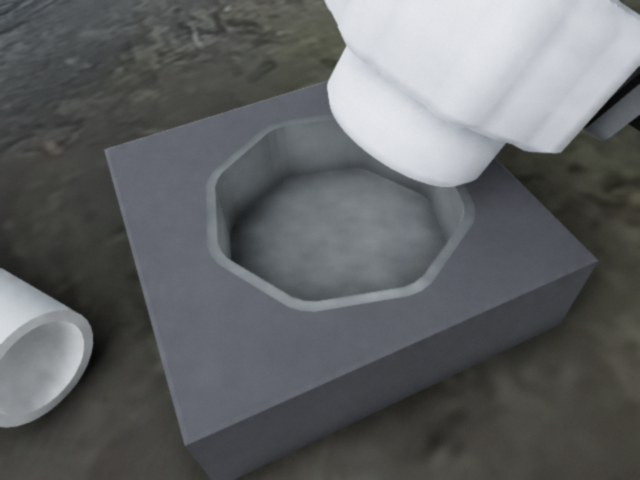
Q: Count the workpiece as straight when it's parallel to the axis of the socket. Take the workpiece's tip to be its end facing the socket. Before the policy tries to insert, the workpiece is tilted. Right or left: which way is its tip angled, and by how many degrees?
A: Left, 28 degrees
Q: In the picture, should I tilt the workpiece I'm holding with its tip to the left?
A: No
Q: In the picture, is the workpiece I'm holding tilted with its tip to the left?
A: Yes
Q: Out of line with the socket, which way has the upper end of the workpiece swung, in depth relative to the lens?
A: Away from the lens
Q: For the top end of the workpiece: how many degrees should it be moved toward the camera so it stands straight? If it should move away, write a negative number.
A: +12°
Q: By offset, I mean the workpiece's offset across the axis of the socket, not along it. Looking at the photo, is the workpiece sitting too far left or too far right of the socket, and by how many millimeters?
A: Too far right, 16.4 mm
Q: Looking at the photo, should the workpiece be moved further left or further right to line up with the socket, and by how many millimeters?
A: Further left, 16.4 mm
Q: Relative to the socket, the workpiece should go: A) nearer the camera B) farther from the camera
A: A
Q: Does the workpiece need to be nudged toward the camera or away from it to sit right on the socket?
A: Toward it
